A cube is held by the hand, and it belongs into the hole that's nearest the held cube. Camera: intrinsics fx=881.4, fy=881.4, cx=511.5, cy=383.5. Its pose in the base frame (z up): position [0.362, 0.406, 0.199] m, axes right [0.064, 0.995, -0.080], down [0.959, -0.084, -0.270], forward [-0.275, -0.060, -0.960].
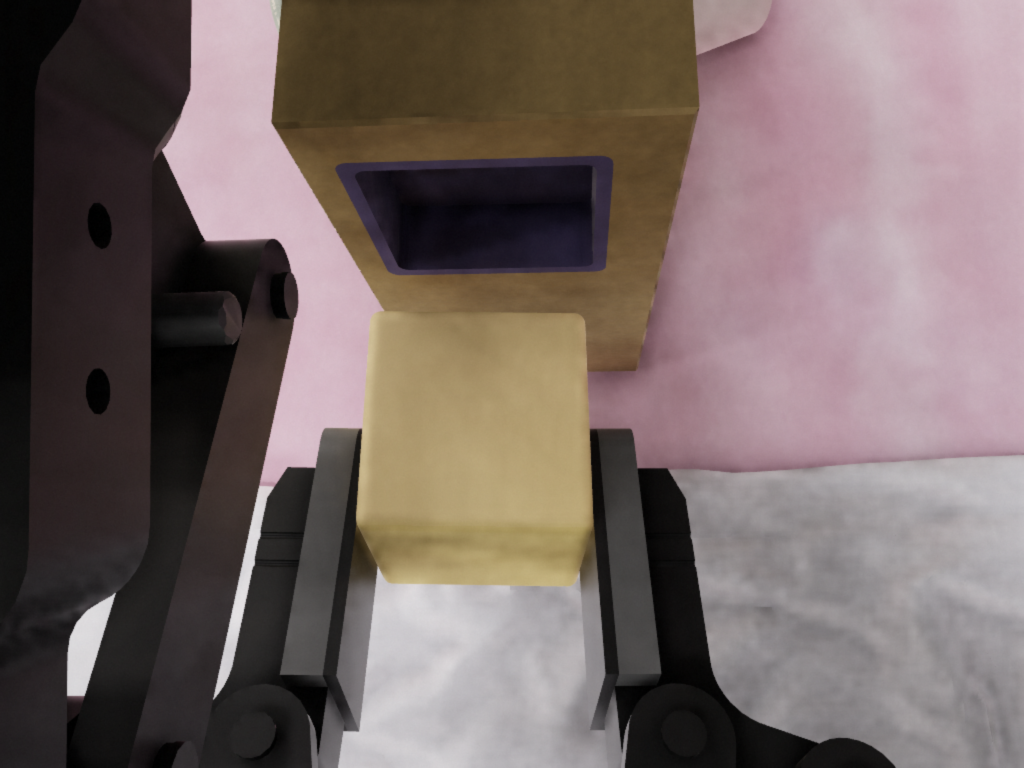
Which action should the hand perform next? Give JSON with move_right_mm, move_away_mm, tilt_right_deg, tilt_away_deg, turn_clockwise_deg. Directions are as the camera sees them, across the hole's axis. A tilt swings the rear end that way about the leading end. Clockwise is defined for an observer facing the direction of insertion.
{"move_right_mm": 0.7, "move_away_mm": -15.5, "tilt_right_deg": 0, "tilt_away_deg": 10, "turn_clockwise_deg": -5}

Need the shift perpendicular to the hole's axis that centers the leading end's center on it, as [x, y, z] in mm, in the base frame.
[0.2, 2.5, 15.3]

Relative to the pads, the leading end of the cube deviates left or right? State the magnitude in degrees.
0°

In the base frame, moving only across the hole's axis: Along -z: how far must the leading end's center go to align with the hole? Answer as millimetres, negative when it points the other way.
-15.3

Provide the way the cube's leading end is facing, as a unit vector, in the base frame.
[-0.98, 0.05, -0.18]

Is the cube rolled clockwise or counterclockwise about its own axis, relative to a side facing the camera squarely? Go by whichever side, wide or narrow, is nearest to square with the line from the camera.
counterclockwise

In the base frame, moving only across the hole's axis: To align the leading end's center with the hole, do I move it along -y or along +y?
+y
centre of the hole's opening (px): (486, 224)
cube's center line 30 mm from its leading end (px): (477, 541)
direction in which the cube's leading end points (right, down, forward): [0.00, -0.90, 0.44]
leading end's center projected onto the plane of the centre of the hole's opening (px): (481, 265)
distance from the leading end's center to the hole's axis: 15.5 mm
